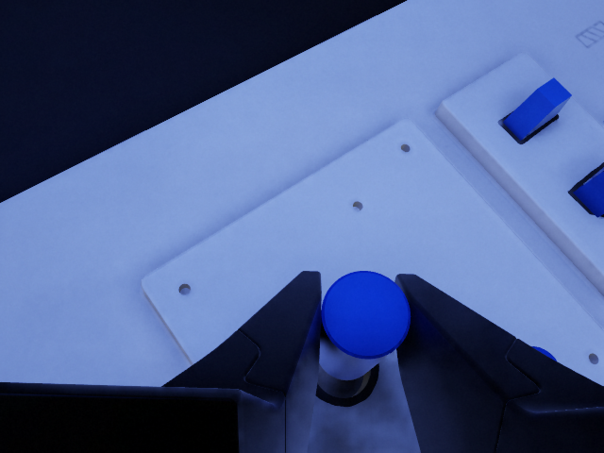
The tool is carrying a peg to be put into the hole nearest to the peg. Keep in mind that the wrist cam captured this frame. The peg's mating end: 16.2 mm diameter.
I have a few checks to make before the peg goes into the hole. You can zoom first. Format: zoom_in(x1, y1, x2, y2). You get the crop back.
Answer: zoom_in(190, 223, 420, 453)
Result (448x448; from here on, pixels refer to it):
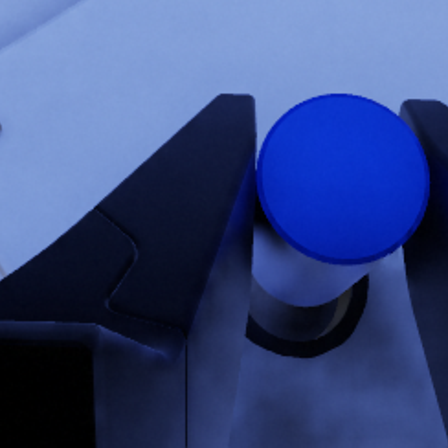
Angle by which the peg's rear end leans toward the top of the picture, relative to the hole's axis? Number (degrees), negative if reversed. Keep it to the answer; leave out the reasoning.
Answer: -3
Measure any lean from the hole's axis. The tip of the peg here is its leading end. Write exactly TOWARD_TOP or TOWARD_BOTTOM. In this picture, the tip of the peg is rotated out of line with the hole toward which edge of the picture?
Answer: TOWARD_TOP
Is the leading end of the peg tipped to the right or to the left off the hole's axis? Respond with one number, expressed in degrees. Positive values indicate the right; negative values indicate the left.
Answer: 9
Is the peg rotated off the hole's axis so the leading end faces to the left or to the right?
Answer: right
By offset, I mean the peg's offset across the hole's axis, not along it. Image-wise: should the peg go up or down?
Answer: Down
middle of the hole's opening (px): (296, 280)
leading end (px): (303, 247)
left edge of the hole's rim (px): (238, 279)
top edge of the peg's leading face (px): (301, 189)
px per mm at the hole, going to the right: 6.6
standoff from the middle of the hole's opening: 10.2 mm
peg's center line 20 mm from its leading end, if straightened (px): (340, 217)
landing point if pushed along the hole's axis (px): (287, 259)
